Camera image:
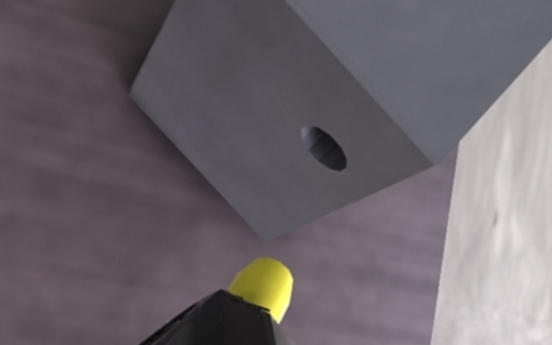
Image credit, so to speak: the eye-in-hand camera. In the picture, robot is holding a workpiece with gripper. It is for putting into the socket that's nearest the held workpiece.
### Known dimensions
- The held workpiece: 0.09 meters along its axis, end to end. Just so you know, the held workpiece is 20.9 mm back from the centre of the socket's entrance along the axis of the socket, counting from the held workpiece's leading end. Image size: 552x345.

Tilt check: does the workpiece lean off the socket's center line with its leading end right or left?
Left
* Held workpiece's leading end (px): (271, 275)
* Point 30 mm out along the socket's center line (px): (188, 283)
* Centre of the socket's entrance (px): (323, 148)
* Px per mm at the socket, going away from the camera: 2.9
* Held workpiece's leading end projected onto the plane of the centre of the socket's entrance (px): (360, 181)
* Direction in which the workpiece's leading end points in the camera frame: [0.36, -0.54, 0.76]
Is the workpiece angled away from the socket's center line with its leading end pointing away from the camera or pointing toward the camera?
Away
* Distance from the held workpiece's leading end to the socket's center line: 7.7 mm
